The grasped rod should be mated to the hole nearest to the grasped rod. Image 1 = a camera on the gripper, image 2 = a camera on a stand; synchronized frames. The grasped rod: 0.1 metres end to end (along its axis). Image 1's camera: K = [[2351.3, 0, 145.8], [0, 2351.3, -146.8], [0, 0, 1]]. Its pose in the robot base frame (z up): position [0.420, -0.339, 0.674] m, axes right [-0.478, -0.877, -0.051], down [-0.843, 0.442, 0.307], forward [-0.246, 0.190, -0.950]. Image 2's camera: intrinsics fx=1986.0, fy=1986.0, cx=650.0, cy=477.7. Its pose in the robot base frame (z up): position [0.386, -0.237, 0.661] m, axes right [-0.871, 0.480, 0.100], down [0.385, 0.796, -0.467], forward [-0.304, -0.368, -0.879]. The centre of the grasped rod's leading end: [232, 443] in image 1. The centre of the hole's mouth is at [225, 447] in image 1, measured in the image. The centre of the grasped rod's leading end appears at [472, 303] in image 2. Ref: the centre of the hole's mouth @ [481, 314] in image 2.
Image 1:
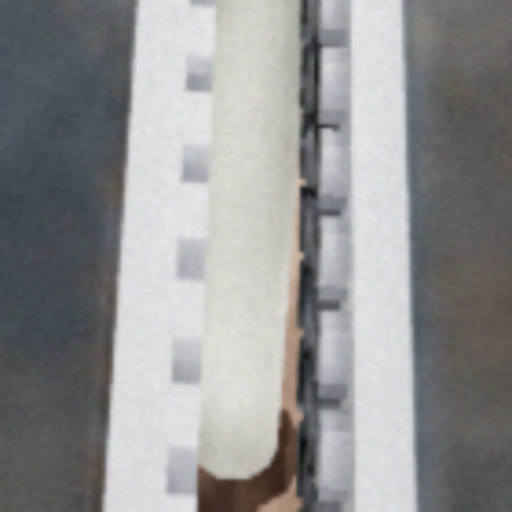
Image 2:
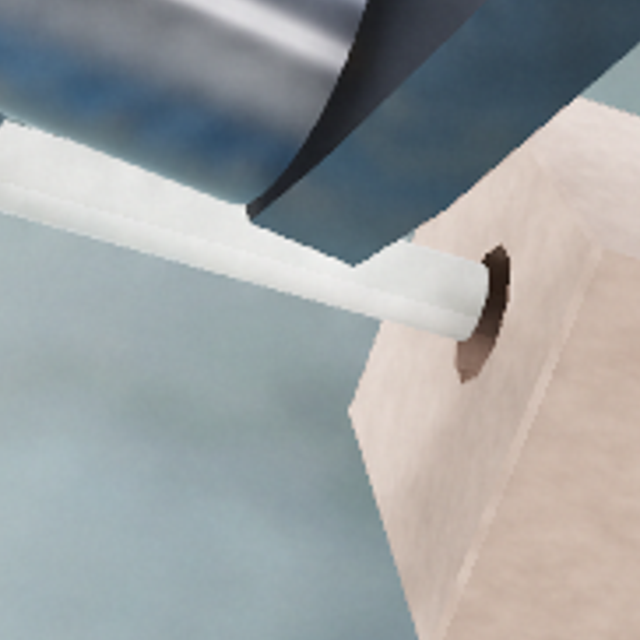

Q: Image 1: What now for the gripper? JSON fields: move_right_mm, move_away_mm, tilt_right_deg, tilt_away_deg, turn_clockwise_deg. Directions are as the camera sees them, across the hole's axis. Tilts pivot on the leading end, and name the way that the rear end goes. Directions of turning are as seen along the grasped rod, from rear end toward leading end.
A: {"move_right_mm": -0.5, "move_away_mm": 0.3, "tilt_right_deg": -1, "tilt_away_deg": 0, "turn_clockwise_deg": 0}
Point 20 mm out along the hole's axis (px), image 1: [230, 228]
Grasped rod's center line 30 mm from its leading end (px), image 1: [252, 92]
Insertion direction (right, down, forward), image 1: [0.01, 0.77, 0.64]
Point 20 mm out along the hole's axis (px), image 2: [188, 232]
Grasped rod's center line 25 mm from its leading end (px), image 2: [98, 194]
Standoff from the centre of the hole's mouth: 0.8 mm
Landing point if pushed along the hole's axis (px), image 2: [483, 306]
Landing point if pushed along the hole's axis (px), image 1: [232, 451]
